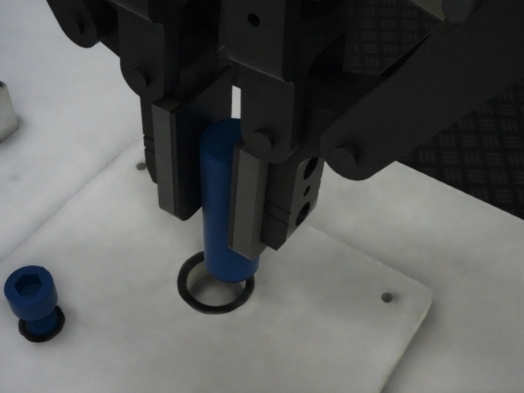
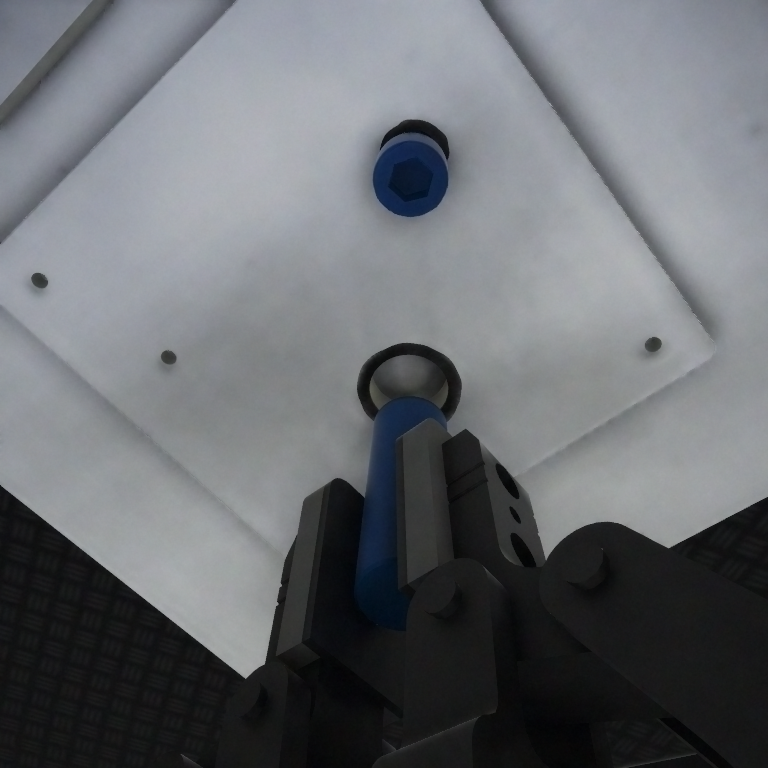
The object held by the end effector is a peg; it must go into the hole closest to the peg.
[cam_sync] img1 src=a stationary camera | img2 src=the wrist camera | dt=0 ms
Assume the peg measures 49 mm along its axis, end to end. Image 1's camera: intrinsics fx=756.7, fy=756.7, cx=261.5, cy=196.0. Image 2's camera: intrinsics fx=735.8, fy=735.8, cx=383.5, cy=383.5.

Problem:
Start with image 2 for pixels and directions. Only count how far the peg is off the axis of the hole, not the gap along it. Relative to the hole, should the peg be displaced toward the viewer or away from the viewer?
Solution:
Toward the viewer
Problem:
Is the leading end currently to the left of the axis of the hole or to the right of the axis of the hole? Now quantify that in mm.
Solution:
Right, 0.6 mm
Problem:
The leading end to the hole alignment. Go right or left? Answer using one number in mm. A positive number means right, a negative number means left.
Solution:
-0.6
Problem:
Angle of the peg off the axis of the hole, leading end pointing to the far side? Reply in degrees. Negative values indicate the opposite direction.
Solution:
0
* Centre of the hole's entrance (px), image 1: x=216, y=280
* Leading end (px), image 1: x=232, y=261
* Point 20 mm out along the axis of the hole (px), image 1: x=214, y=239
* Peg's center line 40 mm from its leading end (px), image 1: x=232, y=165
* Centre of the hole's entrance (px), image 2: x=408, y=390
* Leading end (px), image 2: x=410, y=426
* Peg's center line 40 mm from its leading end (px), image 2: x=405, y=556
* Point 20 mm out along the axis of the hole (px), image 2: x=406, y=440
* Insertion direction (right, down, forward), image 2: [0.05, -0.48, 0.88]
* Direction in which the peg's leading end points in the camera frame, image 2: [0.05, -0.48, 0.87]
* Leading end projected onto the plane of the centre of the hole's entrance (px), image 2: x=410, y=409
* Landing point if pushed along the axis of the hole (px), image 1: x=232, y=275
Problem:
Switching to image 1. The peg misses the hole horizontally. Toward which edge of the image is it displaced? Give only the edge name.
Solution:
right
